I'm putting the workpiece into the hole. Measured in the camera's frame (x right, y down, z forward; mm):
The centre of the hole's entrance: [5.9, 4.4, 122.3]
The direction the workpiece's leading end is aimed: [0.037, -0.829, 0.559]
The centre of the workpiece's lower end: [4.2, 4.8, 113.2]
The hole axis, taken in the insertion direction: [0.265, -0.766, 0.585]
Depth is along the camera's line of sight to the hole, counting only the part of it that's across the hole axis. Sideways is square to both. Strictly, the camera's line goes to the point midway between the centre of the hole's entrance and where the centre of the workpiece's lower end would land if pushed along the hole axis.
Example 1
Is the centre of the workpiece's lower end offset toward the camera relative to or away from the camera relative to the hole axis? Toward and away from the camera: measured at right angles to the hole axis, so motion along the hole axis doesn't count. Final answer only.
Toward

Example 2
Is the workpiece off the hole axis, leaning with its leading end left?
Yes

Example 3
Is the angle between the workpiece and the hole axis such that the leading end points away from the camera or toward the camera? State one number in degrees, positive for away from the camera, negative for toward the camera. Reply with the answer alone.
-2
